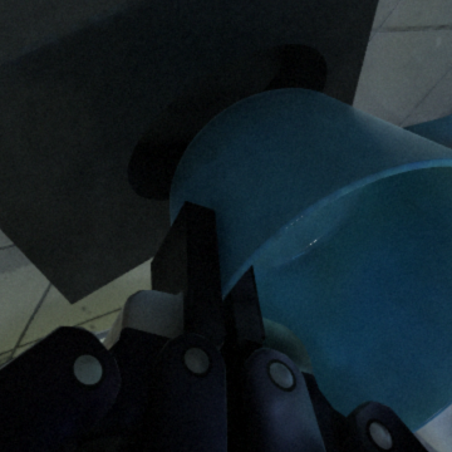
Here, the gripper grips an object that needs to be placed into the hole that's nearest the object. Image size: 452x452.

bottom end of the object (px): (266, 176)
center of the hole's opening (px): (233, 127)
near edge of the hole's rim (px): (200, 79)
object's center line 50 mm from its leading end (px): (346, 288)
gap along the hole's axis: 19.5 mm
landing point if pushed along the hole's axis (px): (236, 131)
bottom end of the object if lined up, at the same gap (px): (264, 173)

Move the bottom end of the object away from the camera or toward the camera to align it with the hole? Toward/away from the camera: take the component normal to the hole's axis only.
toward

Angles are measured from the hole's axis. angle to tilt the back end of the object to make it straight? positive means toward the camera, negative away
-26°

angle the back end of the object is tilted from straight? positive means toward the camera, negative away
+26°
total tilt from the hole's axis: 26°
